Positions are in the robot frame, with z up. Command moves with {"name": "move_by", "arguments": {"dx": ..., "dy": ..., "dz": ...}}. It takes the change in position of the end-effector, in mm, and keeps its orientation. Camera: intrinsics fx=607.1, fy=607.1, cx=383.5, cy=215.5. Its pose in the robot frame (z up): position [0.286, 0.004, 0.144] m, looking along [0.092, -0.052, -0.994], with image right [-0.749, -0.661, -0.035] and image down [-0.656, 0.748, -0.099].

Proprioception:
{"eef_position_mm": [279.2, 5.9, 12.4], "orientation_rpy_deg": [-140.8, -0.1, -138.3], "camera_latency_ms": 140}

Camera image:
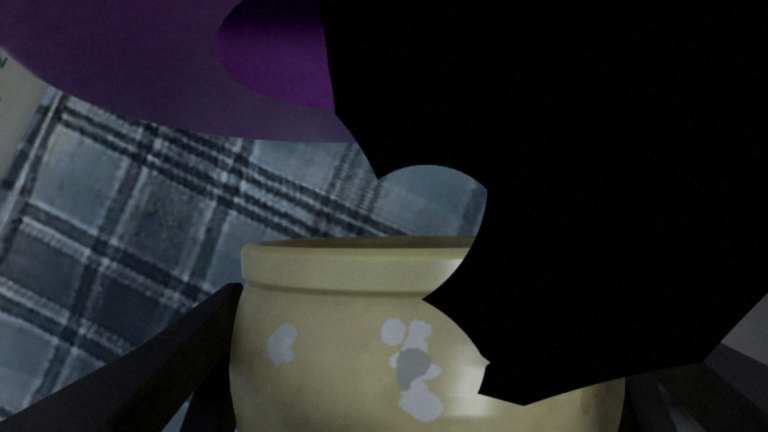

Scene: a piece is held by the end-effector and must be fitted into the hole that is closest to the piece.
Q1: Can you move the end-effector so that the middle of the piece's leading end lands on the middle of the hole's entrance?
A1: {"name": "move_by", "arguments": {"dx": 21.0, "dy": -27.0, "dz": 13.4}}

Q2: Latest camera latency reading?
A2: 140 ms

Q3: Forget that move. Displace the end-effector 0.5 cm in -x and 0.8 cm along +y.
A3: {"name": "move_by", "arguments": {"dx": -5.0, "dy": 8.0, "dz": 0.0}}
